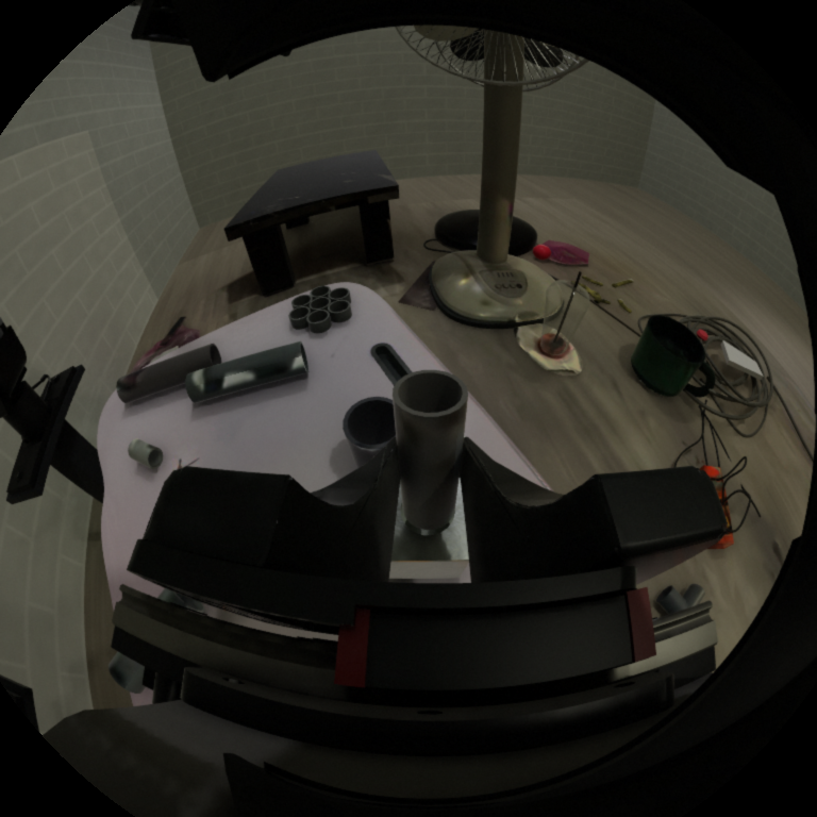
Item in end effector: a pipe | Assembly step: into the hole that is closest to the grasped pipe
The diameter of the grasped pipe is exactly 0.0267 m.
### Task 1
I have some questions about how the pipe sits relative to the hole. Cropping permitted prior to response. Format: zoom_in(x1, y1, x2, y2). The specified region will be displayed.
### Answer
zoom_in(300, 270, 570, 540)
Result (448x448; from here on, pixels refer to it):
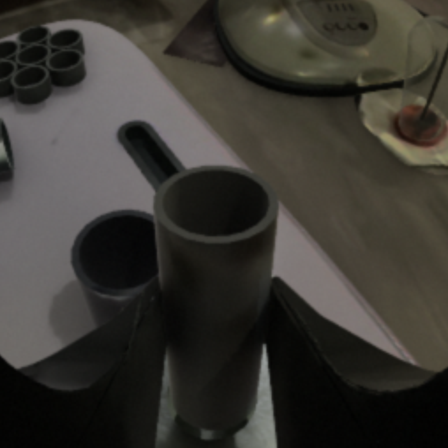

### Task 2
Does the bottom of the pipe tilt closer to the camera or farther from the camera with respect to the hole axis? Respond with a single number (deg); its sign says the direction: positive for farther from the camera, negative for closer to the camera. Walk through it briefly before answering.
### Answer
If it were straight, the pipe would be seen about 21° from end-on
It's seen about 32° from end-on
Its top leans 32 - 21 = 11° farther from the camera, so its bottom points closer to the camera
Final answer: -11

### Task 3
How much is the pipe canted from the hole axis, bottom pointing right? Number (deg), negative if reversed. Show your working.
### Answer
Bottom at (213, 393)
50 mm back along its center line: (215, 283)
If it were straight, that would be at (216, 316)
The difference has a component of 1.3 px left
At about 4.18 px/mm, that's 1.3 / 4.18 = 0.3 mm
Its top leans asin(0.3 / 50) = 0° that way
Final answer: 0

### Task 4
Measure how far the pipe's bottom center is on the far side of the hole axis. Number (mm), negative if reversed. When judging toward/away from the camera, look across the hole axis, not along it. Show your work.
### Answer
Bottom at (213, 393), hole at (211, 396)
Gap along the axis ≈ 7.5 mm
Pushed straight in, it lands at (213, 401)
Its miss has a component of 4.4 px closer to the camera
Scale that way ≈ 2.85 px/mm
Offset = 4.4 / 2.85 = 1.5 mm
Final answer: -1.5
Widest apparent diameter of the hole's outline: 91 px
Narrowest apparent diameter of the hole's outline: 83 px
